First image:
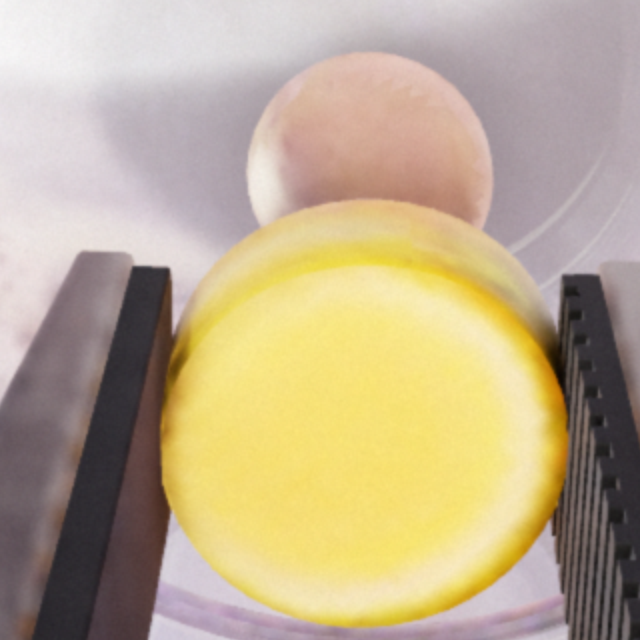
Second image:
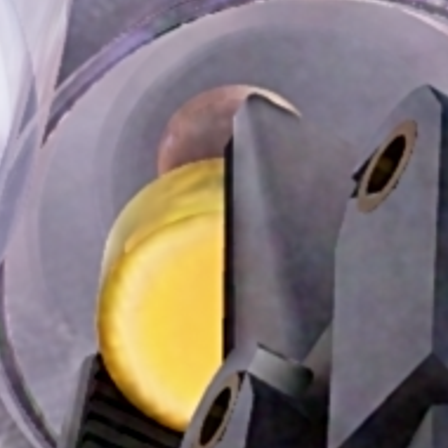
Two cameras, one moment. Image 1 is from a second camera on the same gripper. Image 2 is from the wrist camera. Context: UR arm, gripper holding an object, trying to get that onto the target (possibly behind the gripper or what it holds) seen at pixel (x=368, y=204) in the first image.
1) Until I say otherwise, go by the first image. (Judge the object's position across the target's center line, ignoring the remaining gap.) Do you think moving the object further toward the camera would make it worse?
No
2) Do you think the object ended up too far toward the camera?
No
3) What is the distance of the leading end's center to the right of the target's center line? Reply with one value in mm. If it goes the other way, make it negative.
+1.9
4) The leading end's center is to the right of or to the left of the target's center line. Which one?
right
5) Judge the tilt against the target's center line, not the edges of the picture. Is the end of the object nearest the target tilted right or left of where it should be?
left
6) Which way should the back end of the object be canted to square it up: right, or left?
It should be canted left.
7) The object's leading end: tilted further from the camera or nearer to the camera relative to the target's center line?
further
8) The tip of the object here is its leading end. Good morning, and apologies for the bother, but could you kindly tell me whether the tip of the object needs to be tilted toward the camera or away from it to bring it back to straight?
Toward
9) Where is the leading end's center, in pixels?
(365, 375)
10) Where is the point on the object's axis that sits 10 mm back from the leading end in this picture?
(362, 427)
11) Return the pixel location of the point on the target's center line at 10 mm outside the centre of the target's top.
(362, 245)
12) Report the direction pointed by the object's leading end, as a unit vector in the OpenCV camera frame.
[0.00, -0.38, 0.93]
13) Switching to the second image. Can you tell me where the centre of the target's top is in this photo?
(239, 180)
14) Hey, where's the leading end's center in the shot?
(226, 271)
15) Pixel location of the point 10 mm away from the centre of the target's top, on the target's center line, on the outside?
(241, 205)
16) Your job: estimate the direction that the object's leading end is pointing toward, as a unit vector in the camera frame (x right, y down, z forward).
[-0.08, -0.44, 0.90]
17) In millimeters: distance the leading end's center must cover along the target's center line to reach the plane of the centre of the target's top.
31.7 mm
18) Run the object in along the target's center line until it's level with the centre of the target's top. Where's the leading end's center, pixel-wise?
(220, 182)
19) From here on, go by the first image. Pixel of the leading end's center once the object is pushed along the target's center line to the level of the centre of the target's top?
(385, 228)
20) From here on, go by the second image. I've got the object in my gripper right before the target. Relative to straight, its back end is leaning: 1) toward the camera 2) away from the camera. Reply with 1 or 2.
2
